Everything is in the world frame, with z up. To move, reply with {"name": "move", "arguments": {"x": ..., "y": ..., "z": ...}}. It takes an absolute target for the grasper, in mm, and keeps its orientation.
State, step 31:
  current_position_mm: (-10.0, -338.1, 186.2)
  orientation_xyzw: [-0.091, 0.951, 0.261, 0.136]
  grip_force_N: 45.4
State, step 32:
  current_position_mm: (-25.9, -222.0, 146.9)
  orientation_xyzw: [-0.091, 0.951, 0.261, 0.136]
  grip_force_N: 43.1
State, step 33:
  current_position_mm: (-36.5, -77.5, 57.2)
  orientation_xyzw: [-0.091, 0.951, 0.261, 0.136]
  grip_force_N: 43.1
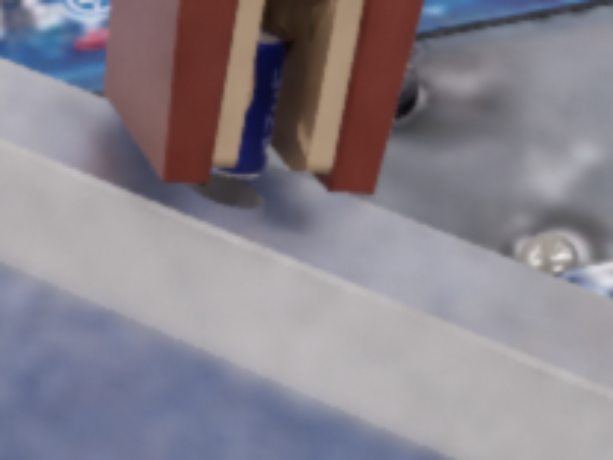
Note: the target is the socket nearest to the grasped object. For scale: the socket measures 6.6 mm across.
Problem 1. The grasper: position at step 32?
(-25.9, -222.0, 146.9)
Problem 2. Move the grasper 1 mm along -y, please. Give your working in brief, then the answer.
Now at (-36.5, -77.5, 57.2)
Move by (0.0, -1.0, 0.0)
x: -36.5 + 0.0 = -36.5
y: -77.5 - 1.0 = -78.5
z: 57.2 + 0.0 = 57.2
Final answer: {"name": "move", "arguments": {"x": -36.5, "y": -78.5, "z": 57.2}}
